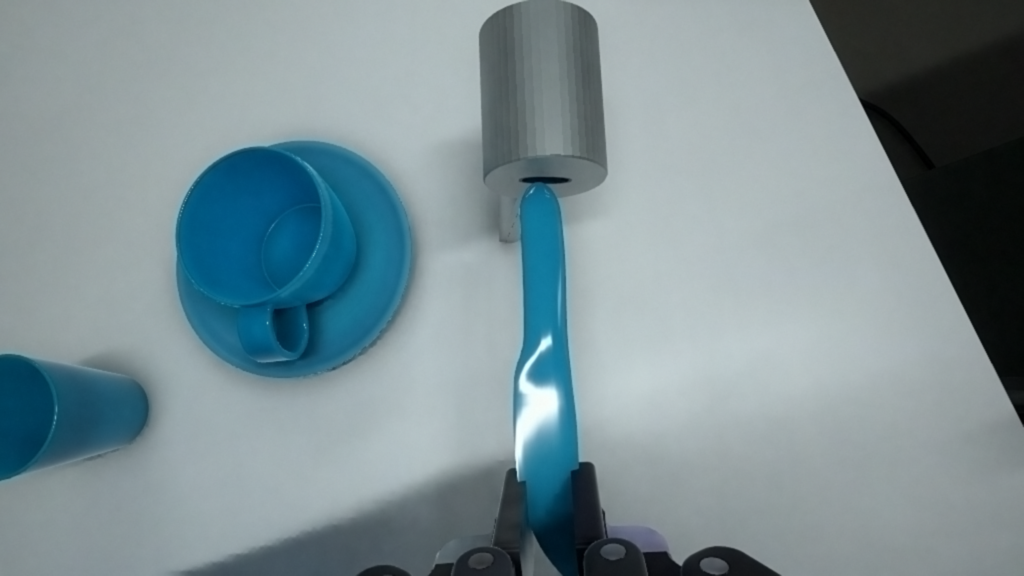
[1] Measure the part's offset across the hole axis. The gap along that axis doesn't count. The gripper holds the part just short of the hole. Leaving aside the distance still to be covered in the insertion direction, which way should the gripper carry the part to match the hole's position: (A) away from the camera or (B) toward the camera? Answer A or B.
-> A
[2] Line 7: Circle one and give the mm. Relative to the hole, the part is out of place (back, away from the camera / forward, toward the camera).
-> Forward, toward the camera, 5 mm
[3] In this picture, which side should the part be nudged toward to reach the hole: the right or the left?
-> It should be nudged toward the right.
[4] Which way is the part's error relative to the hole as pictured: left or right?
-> Left
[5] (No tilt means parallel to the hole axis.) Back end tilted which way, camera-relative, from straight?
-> Toward the camera.
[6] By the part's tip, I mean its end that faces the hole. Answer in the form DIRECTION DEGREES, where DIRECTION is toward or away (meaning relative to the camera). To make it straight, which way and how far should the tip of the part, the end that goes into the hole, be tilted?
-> toward 1.7
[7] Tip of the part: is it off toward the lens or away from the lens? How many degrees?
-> Away from the lens, 1.7°
